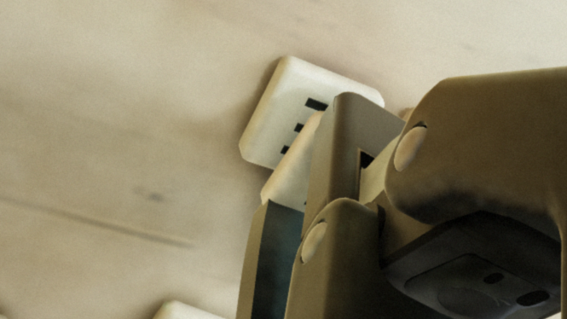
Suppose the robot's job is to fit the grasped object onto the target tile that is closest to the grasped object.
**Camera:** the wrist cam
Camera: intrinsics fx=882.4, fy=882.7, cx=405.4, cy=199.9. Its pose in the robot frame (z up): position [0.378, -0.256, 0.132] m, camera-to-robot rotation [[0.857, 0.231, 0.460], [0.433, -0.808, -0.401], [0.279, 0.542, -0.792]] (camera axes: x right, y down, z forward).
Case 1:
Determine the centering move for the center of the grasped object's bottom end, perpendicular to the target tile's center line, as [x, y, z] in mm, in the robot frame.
[-3.3, 2.4, 0.0]
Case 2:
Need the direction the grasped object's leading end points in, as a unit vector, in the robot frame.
[-0.02, 0.12, -0.99]
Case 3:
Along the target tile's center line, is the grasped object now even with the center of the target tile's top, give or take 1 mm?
no
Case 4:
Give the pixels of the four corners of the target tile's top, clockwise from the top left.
[288, 62], [390, 102], [338, 193], [238, 160]
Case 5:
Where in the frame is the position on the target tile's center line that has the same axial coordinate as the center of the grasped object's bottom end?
[323, 154]
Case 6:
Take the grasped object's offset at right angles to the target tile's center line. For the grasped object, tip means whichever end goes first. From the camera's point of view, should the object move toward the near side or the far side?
Toward the near side.
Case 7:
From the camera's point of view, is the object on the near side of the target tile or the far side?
The far side.
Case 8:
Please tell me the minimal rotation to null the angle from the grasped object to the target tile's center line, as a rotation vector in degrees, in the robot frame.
[-7, -1, 0]
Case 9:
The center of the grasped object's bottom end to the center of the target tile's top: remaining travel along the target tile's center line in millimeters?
7 mm
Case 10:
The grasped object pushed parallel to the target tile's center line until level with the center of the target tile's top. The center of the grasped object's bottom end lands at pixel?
[326, 148]
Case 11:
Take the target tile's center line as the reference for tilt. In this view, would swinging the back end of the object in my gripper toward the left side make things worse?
Yes
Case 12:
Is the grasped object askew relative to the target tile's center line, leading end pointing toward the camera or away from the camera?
toward
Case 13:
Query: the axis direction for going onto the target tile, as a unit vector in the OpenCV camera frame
[-0.28, -0.54, 0.79]
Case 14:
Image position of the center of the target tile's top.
[314, 131]
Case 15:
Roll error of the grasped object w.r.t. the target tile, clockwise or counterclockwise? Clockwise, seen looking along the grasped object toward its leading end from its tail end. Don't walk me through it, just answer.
clockwise
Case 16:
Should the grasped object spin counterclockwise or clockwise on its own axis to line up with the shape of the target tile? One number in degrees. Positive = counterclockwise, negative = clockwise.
3
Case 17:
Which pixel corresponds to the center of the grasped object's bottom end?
[336, 171]
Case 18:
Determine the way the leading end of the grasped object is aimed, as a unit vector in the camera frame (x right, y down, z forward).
[-0.24, -0.64, 0.73]
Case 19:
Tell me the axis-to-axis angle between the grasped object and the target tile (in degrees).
7°
